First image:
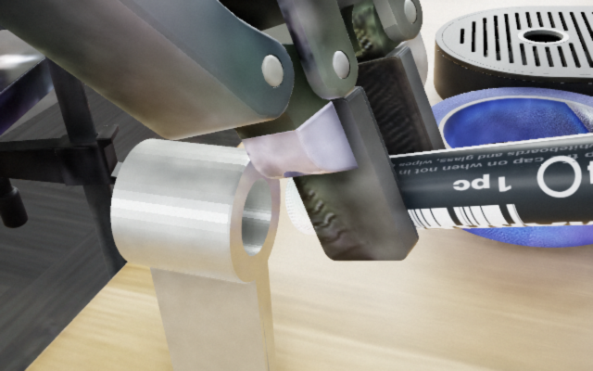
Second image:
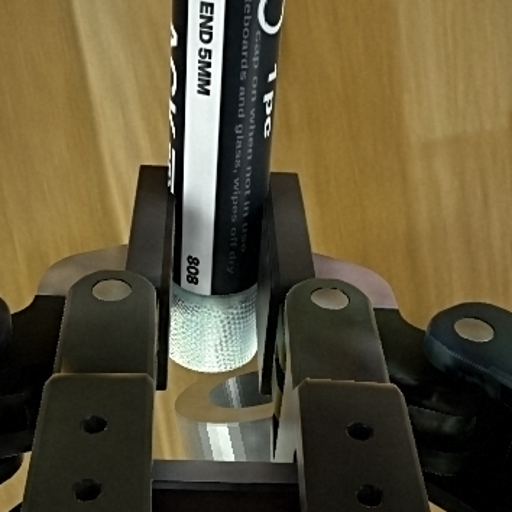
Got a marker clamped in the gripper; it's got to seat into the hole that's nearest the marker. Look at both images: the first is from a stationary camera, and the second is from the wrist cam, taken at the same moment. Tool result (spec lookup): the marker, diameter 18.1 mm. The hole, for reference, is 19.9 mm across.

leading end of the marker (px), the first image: (308, 199)
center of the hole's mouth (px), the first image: (257, 217)
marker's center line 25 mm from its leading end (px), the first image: (391, 193)
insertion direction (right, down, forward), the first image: [-0.94, -0.11, 0.31]
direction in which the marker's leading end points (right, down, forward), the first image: [-0.75, 0.07, 0.65]
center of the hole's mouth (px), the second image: (256, 387)
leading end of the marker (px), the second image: (210, 343)
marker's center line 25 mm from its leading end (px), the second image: (216, 231)
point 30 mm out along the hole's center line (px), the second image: (226, 242)
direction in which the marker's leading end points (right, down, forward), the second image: [-0.06, 0.85, 0.53]
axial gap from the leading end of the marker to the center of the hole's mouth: 11.6 mm
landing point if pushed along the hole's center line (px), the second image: (222, 399)
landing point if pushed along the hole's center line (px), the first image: (266, 193)

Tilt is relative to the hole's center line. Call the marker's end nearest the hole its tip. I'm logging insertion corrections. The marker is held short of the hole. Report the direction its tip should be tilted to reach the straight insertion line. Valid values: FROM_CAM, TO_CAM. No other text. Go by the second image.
TO_CAM

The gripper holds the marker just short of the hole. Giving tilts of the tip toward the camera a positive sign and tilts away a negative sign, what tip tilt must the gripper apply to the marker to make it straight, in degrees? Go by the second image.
+21.7°

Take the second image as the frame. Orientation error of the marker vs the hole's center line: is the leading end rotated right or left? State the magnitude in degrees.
12.5° left

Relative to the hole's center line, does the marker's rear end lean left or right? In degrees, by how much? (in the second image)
12.5° right

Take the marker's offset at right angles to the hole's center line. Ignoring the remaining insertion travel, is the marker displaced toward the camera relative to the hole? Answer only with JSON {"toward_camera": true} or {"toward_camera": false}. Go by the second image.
{"toward_camera": true}

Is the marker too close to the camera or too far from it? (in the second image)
Too close
